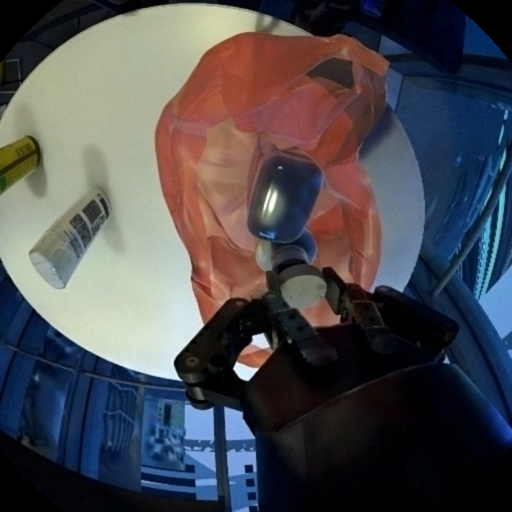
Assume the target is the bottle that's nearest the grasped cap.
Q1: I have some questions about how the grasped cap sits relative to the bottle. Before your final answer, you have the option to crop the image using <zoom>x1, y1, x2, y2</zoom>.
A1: <zoom>240, 220, 340, 320</zoom>
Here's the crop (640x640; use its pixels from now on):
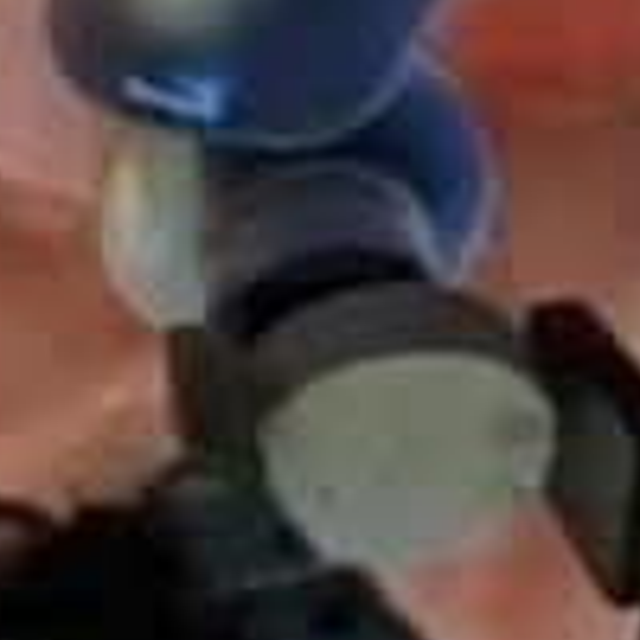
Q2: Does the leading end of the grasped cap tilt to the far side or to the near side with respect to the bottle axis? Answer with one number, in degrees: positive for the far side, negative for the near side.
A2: 5
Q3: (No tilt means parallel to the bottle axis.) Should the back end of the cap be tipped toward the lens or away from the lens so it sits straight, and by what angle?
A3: Away from the lens, 5°
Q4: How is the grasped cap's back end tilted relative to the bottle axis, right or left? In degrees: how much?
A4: 0°
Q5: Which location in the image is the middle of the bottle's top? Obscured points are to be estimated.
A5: [329, 335]
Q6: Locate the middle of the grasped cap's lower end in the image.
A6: [379, 406]
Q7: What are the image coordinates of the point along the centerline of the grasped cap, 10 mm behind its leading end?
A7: [395, 466]
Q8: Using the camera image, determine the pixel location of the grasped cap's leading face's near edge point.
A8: [351, 290]
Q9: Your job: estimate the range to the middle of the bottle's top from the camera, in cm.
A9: 18.1 cm
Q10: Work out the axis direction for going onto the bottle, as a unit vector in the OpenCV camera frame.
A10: [-0.07, -0.67, 0.74]
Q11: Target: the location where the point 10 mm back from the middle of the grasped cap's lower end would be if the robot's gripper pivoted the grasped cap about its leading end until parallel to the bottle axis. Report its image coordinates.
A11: [396, 470]
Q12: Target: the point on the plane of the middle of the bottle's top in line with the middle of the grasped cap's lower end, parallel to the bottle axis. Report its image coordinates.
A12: [359, 330]
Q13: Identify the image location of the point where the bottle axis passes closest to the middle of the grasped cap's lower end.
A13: [348, 412]
